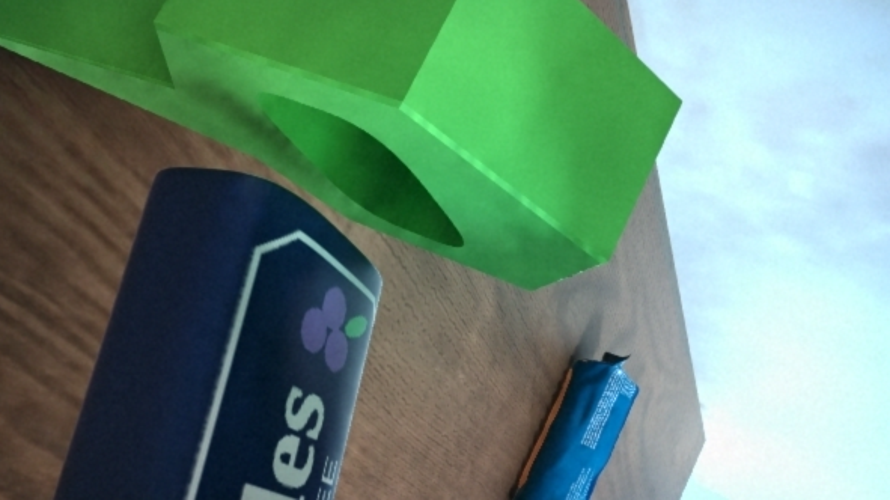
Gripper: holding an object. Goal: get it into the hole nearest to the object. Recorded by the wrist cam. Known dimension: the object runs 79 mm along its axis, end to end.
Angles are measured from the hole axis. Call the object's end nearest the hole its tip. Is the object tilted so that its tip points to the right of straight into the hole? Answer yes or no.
no
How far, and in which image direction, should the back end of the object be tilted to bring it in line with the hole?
13° to the left
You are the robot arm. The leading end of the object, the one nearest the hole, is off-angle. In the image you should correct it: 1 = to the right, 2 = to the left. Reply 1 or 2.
1
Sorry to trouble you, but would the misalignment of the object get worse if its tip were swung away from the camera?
Yes
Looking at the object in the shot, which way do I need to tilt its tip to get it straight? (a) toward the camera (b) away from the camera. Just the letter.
a
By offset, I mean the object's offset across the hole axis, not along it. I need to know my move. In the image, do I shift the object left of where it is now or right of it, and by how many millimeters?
Right of it, 7.0 mm
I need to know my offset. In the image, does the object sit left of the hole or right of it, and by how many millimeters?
Left of it, 7.0 mm
